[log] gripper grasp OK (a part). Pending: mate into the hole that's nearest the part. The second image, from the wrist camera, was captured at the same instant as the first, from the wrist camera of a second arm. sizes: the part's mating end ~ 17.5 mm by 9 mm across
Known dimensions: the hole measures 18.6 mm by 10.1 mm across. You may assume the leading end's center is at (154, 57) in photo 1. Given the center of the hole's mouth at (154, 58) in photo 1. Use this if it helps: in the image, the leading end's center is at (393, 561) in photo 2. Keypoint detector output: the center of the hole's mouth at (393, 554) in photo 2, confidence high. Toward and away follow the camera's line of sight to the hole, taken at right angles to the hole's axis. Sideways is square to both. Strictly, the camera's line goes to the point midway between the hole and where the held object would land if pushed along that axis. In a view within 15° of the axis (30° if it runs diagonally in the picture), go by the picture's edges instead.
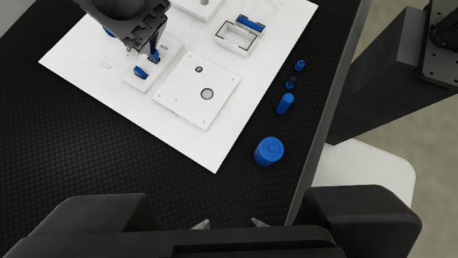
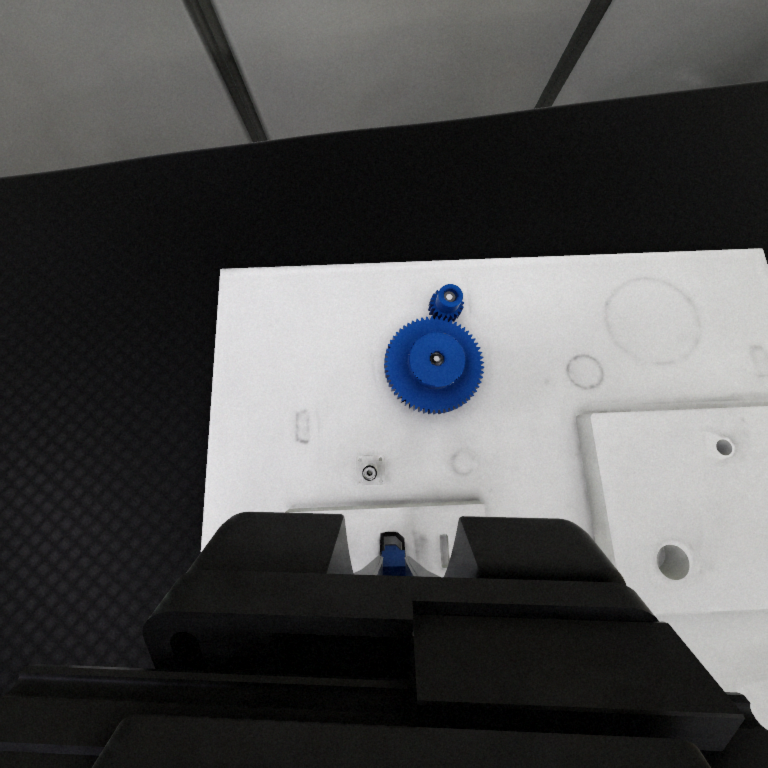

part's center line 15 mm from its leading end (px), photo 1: (151, 52)
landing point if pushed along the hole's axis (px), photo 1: (155, 59)
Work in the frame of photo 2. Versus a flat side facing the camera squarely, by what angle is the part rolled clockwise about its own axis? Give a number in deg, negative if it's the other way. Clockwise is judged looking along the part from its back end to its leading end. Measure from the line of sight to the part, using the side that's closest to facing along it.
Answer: -1
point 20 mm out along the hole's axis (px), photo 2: (394, 570)
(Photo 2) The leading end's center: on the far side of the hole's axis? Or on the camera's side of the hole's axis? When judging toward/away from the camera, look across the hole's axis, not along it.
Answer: far side
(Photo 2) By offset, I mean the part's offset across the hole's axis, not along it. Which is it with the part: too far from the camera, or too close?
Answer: Too far from the camera, 2.0 mm.
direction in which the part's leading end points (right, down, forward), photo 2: [0.03, 0.08, 1.00]
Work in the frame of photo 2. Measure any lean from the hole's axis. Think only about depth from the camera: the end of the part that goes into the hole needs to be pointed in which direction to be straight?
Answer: Away from the camera
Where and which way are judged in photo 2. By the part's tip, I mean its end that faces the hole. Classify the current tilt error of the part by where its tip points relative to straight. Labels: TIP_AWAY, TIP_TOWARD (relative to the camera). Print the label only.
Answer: TIP_TOWARD
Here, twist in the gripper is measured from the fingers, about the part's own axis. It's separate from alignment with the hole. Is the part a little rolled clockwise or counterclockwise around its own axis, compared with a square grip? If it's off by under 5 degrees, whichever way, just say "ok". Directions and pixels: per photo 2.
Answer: ok
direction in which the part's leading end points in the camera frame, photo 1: [-0.06, 0.21, 0.98]
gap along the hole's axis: 4.2 mm
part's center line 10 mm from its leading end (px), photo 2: (393, 571)
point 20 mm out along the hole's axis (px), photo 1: (150, 51)
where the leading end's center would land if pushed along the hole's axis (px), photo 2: (393, 557)
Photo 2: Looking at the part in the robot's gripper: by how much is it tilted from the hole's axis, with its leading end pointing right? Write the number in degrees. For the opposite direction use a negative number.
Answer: 2
